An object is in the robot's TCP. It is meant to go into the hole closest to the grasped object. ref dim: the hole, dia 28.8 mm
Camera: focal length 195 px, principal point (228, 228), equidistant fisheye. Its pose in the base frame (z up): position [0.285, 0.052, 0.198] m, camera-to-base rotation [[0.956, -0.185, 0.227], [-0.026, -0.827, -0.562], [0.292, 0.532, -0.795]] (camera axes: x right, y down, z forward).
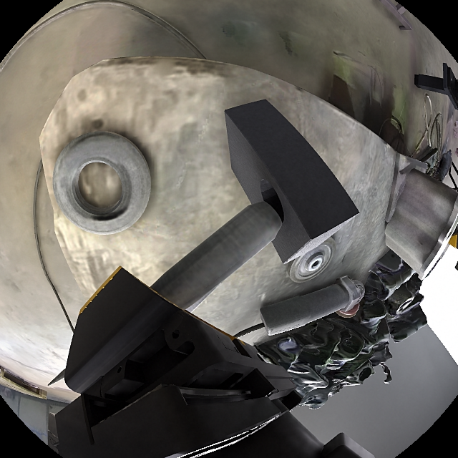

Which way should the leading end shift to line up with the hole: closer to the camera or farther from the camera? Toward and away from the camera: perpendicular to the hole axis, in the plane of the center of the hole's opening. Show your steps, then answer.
Leading end at (271, 213), hole at (271, 201)
Gap along the axis ≈ 4.9 mm
Pushed straight in, it lands at (278, 210)
Its miss has a component of 3.2 px closer to the camera
Scale that way ≈ 0.54 px/mm
Offset = 3.2 / 0.54 = 5.9 mm
Final answer: Farther
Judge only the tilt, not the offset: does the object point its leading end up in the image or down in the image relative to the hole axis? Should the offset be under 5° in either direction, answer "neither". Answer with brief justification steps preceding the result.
Leading end at (271, 213)
50 mm back along its center line: (202, 270)
If it were straight, that would be at (189, 249)
The difference has a component of 23.5 px down in the image
At about 1.81 px/mm, that's 23.5 / 1.81 = 13.0 mm
Its tail end leans asin(13.0 / 50) = 15° that way, so its leading end points up in the image
Final answer: Up
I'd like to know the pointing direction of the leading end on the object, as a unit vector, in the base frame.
[0.87, 0.46, -0.17]
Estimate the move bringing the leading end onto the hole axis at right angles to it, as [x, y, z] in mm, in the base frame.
[-0.4, 1.5, -8.4]
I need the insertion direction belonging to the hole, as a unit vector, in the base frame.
[0.96, 0.28, 0.00]
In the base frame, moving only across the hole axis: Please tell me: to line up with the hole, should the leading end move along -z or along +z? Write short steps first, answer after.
Move down in the image ≈ -6.3 mm, along [0.22, -0.77, 0.59]
Move farther from the camera ≈ 5.9 mm, along [0.16, -0.57, -0.81]
z: -6.3 × 0.59 + 5.9 × -0.81 = -8.5 mm
Final answer: -z
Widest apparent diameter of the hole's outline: 48 px
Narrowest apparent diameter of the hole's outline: 15 px
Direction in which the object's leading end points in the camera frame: [0.77, -0.63, 0.08]
